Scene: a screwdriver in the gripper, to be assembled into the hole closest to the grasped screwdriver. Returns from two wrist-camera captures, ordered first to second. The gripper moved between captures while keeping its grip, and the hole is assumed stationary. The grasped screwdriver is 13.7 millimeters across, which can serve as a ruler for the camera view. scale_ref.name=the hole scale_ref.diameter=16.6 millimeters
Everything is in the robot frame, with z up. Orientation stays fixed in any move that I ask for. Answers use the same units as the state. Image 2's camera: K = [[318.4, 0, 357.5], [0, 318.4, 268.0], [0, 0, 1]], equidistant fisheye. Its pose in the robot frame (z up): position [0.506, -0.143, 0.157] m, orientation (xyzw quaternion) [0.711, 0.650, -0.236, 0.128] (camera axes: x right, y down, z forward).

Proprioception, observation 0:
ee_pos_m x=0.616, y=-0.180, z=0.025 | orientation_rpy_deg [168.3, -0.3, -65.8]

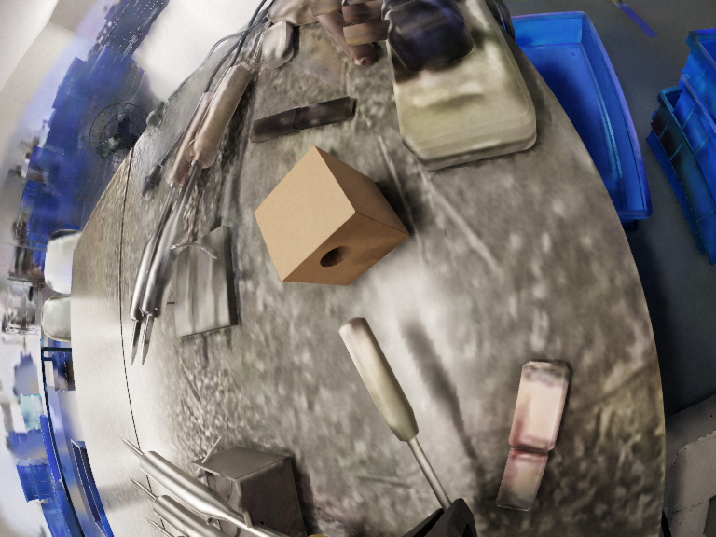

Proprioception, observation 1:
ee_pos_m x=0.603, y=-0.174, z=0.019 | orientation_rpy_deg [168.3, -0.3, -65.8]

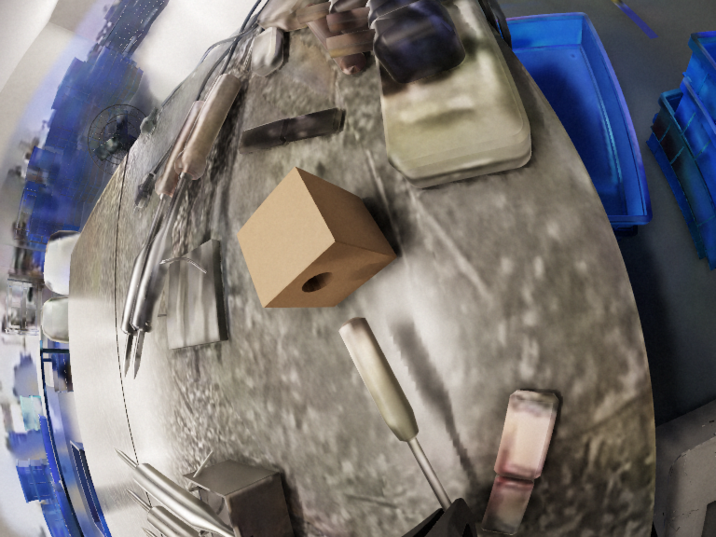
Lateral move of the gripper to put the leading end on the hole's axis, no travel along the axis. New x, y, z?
x=0.603, y=-0.175, z=0.029
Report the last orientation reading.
[168.3, -0.3, -65.8]
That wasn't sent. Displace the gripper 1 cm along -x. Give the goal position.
x=0.593, y=-0.174, z=0.019
